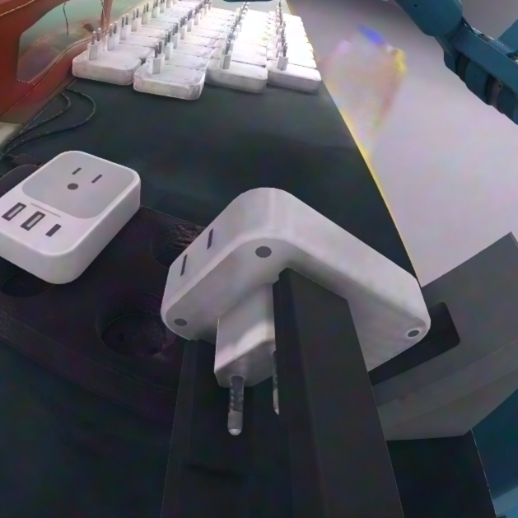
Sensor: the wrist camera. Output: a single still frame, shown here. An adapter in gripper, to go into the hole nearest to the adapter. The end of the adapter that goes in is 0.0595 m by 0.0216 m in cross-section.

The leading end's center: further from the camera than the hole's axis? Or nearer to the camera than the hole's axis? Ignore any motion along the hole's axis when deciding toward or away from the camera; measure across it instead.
Nearer
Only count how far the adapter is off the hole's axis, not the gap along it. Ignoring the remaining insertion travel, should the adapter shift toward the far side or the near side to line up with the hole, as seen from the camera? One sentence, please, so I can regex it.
It should shift toward the far side.
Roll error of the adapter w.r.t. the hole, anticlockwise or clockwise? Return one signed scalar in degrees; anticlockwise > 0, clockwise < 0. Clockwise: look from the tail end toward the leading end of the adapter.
+0.2
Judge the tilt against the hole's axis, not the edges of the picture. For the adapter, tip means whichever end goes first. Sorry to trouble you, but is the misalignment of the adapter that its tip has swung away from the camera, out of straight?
No
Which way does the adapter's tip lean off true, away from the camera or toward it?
Toward
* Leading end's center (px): [377, 343]
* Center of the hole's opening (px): [391, 352]
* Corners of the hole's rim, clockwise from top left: [330, 357], [444, 299], [461, 343], [337, 400]
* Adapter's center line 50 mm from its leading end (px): [284, 299]
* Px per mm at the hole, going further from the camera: 1.9
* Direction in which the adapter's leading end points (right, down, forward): [0.79, 0.52, 0.33]
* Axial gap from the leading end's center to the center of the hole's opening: 16 mm
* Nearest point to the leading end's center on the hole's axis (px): [374, 342]
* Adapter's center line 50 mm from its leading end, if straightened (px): [305, 299]
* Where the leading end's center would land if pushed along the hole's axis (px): [394, 353]
